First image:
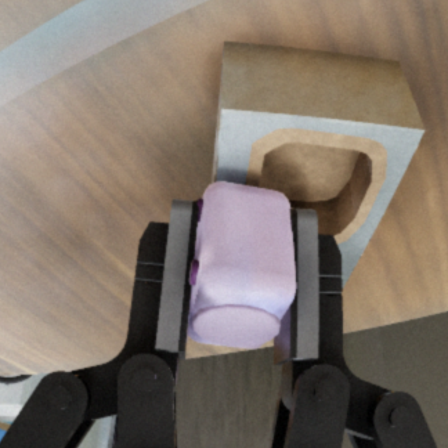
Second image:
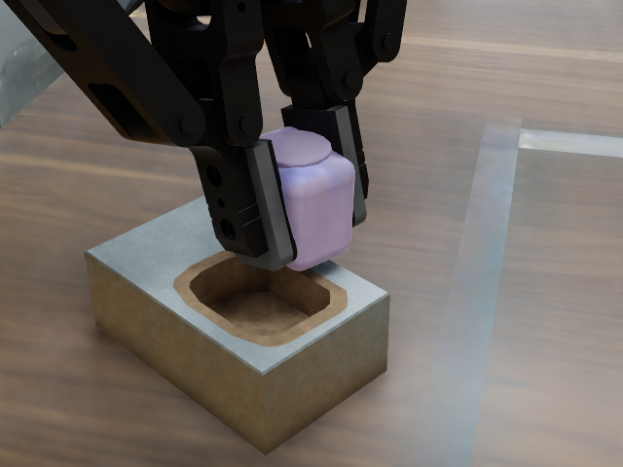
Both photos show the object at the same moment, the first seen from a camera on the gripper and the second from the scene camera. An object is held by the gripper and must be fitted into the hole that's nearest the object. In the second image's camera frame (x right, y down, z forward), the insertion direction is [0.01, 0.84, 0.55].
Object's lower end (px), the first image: (238, 217)
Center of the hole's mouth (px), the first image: (311, 196)
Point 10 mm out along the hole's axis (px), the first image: (314, 225)
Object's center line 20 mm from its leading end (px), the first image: (237, 281)
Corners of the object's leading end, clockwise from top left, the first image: (211, 175), (288, 186), (260, 253), (194, 244)
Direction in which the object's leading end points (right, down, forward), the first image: [0.07, -0.77, 0.63]
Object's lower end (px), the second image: (293, 243)
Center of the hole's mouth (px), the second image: (257, 291)
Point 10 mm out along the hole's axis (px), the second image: (256, 263)
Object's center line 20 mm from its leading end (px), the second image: (292, 186)
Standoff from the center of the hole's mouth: 5.1 mm
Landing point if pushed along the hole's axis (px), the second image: (293, 257)
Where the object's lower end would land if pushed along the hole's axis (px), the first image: (238, 203)

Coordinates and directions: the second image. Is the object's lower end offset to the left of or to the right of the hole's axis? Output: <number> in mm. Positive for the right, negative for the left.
11.0

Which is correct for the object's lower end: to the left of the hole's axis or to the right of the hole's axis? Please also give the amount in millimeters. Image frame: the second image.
Right, 11.0 mm

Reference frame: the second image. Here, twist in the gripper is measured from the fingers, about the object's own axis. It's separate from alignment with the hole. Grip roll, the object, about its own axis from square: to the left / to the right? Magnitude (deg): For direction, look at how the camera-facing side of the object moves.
Left, 6°

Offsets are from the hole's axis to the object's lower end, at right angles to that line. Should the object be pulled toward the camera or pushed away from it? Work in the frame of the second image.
pulled

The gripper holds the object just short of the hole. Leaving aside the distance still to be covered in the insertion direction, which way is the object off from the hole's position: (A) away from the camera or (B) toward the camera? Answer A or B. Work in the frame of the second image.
A

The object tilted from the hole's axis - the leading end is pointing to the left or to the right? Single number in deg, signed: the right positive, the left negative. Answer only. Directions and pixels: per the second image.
-1

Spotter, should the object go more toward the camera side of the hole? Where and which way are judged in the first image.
Yes

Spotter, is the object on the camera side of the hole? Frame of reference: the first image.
No
